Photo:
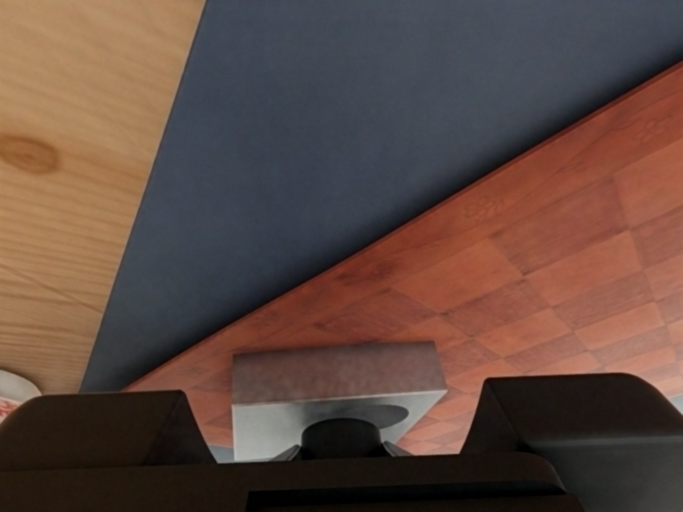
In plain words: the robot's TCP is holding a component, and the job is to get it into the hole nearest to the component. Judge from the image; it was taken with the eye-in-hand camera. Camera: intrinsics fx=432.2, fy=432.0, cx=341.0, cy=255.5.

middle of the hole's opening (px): [364, 420]
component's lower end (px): [340, 434]
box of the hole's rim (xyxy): [320, 404, 408, 434]
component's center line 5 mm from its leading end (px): [341, 448]
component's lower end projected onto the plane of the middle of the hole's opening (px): [339, 423]

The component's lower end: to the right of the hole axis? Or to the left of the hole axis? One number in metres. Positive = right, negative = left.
-0.0094

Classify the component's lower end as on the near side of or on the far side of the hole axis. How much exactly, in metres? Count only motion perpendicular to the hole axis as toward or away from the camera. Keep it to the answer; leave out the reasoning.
0.0007 m to the near side

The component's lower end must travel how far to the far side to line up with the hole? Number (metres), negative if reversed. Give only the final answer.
0.0007

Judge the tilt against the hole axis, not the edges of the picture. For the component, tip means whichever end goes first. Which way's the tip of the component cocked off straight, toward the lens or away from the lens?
Away

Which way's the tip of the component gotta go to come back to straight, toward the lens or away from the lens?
Toward

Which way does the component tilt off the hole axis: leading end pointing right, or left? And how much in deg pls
4.6° right

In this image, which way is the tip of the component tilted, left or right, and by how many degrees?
Right, 4.6 degrees
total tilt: 9.8°
